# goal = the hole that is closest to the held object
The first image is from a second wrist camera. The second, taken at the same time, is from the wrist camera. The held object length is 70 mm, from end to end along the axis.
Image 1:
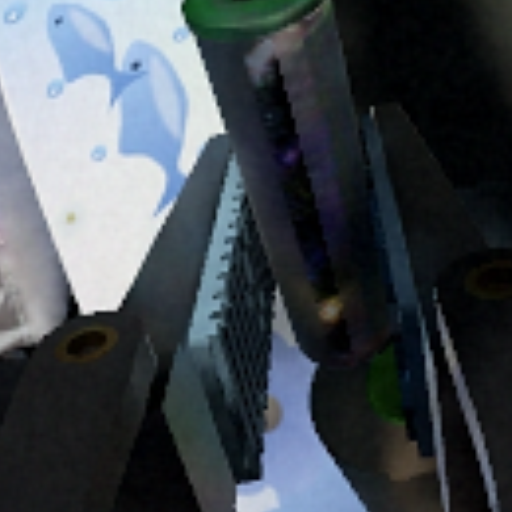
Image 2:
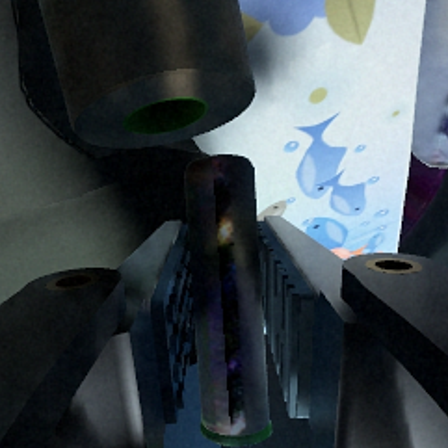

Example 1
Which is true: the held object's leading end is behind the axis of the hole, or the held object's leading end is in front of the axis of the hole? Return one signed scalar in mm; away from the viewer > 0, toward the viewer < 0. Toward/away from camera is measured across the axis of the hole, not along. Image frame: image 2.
4.7
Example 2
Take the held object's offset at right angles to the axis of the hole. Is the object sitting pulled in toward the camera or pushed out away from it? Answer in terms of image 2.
Pushed out away from the camera, 4.7 mm.
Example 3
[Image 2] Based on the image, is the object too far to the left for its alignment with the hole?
No
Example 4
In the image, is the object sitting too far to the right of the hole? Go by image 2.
Yes
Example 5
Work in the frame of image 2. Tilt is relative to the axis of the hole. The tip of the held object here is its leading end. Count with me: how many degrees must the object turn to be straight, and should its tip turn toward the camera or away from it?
4 degrees, toward the camera.
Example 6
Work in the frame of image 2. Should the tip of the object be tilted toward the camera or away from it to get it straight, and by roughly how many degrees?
Toward the camera, 4°
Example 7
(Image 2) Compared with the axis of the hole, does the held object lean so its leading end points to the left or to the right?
Right
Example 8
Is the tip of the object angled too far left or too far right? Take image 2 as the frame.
Too far right
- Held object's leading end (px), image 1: (344, 330)
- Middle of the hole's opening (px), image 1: (416, 374)
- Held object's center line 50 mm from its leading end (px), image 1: (292, 110)
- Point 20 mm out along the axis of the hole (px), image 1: (388, 307)
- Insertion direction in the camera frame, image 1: [0.38, 0.75, 0.54]
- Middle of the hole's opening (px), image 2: (166, 117)
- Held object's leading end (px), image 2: (218, 164)
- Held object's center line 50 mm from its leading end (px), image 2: (228, 359)
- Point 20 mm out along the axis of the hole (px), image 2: (186, 202)
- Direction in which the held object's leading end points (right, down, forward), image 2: [-0.05, -1.00, -0.07]
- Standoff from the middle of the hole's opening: 12.2 mm
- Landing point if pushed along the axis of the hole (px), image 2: (207, 114)
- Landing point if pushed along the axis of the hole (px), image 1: (364, 369)
